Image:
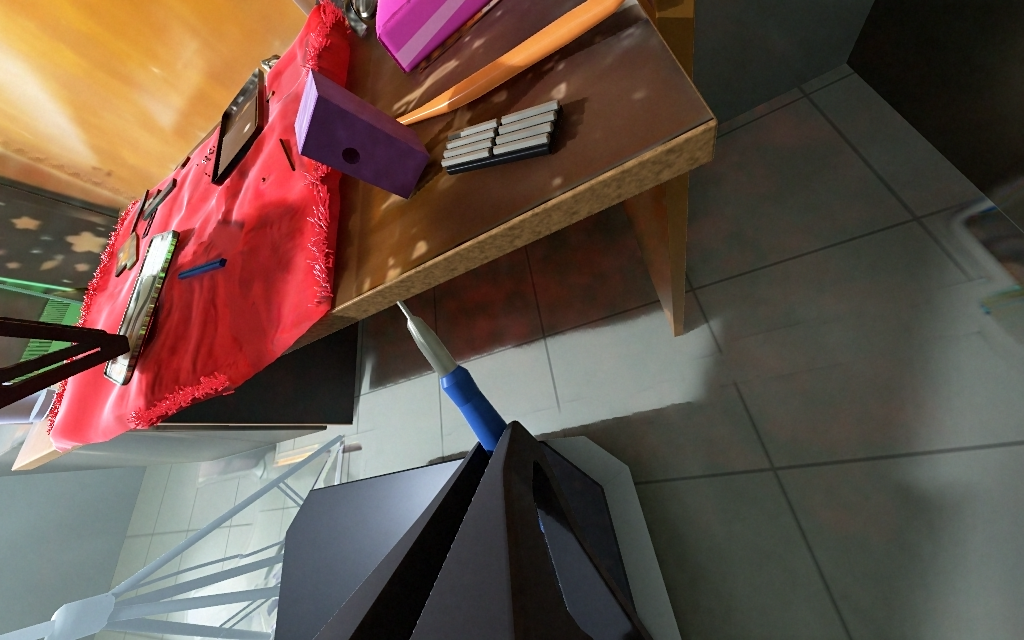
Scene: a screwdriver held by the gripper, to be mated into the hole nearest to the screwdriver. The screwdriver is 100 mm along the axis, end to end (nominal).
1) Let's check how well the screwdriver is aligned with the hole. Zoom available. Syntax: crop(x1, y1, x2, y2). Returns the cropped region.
crop(250, 40, 600, 390)
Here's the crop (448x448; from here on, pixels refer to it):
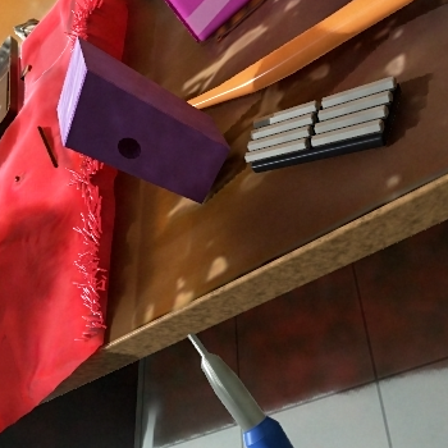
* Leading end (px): x=190, y=333
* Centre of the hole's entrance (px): x=129, y=148
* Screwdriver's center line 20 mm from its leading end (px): x=238, y=401
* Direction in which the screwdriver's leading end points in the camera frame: [-0.55, -0.82, -0.13]
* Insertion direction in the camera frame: [-0.43, -0.75, 0.50]
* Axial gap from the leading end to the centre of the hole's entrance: 9.4 cm
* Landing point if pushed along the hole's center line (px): x=128, y=147
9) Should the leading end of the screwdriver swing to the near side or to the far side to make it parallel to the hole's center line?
Far side
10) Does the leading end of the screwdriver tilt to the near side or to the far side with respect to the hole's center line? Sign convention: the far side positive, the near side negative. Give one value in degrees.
-34
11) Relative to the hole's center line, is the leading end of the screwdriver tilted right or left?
Left
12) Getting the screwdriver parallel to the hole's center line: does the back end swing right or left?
Left
